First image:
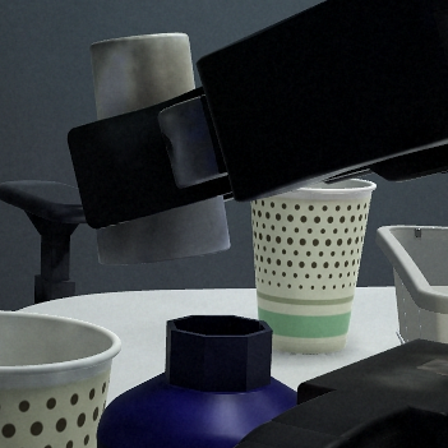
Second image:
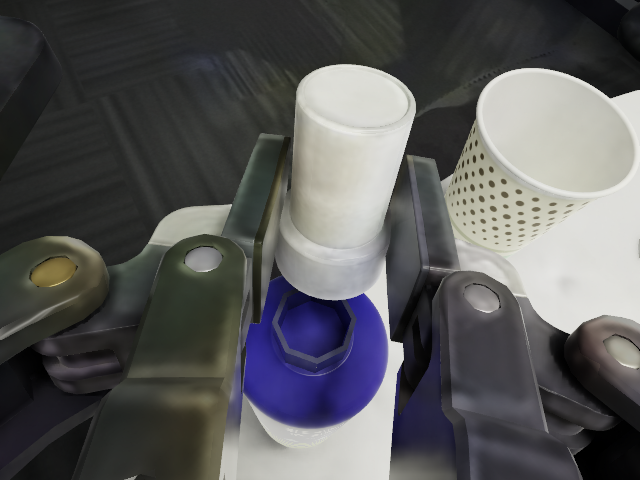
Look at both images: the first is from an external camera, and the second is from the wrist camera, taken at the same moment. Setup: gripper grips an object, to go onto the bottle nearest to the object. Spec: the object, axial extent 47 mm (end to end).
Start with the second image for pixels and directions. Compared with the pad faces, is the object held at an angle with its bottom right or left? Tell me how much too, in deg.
Right, 1°
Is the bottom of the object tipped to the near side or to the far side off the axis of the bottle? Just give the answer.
Near side
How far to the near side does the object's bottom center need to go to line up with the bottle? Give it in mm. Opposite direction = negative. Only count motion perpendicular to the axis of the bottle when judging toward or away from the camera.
+14.3
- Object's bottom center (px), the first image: (165, 255)
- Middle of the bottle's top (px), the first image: (219, 325)
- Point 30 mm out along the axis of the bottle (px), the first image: (224, 186)
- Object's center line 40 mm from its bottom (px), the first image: (142, 71)
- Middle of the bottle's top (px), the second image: (314, 320)
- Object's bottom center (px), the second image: (329, 253)
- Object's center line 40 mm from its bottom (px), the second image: (352, 127)
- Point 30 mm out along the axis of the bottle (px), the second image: (322, 276)
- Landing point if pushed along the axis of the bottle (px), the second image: (325, 274)
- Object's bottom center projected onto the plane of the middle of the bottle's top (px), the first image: (163, 316)
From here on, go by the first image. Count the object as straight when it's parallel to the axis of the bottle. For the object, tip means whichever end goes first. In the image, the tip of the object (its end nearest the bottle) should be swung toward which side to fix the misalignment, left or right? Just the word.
left
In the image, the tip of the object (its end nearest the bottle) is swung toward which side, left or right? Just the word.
right
